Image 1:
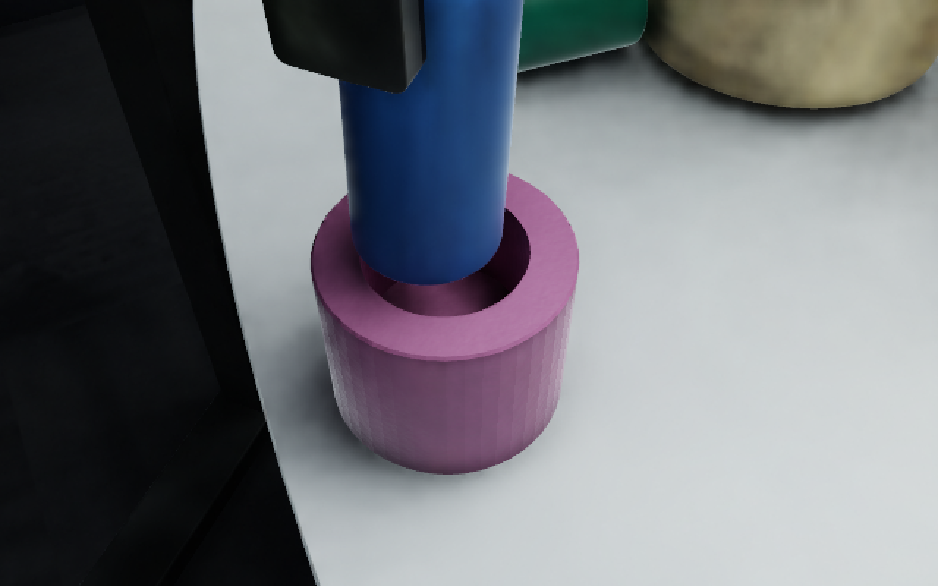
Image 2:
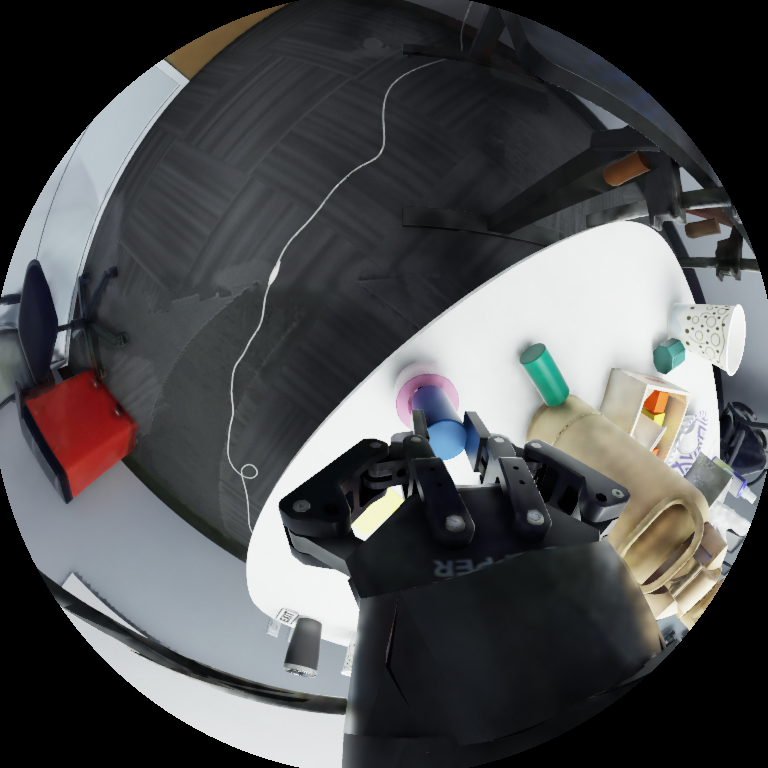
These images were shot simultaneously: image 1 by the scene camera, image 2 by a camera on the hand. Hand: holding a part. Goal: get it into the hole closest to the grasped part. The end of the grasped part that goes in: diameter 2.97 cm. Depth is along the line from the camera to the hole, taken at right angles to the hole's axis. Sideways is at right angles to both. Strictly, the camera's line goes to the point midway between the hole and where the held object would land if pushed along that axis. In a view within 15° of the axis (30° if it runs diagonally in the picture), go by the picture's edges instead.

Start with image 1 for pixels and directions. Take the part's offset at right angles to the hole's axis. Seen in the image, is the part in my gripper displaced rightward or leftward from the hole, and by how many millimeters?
Leftward, 3 mm

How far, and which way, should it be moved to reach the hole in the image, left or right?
3 mm right

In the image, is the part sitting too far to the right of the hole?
No

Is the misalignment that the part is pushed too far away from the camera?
Yes

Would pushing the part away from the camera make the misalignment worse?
Yes
